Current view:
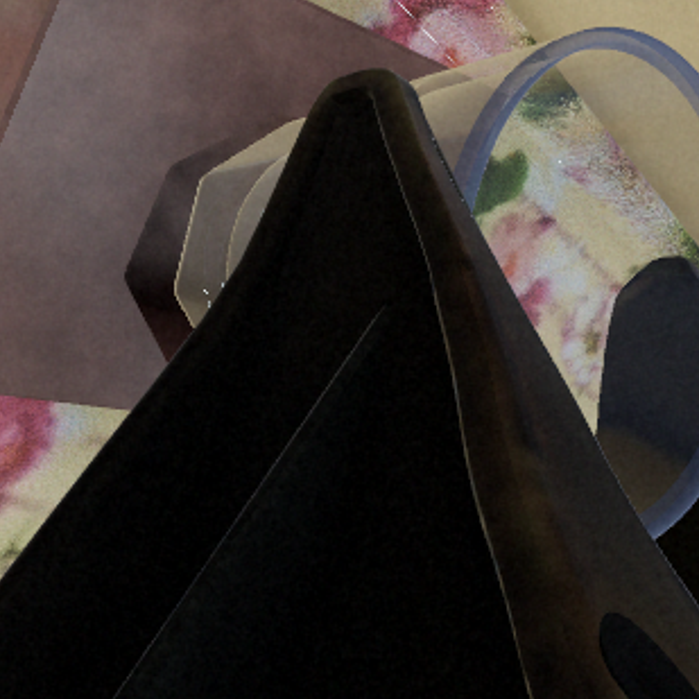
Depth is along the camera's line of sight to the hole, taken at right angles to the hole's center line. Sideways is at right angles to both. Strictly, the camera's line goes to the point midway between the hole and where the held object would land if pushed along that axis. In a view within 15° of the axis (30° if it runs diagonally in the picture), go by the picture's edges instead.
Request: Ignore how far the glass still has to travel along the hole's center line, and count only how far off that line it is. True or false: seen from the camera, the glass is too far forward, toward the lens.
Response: True
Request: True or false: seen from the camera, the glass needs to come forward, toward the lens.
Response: False
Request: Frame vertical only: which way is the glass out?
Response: Toward the top
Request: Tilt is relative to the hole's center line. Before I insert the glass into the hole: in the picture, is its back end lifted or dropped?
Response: Lifted
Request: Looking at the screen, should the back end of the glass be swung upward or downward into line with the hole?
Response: downward
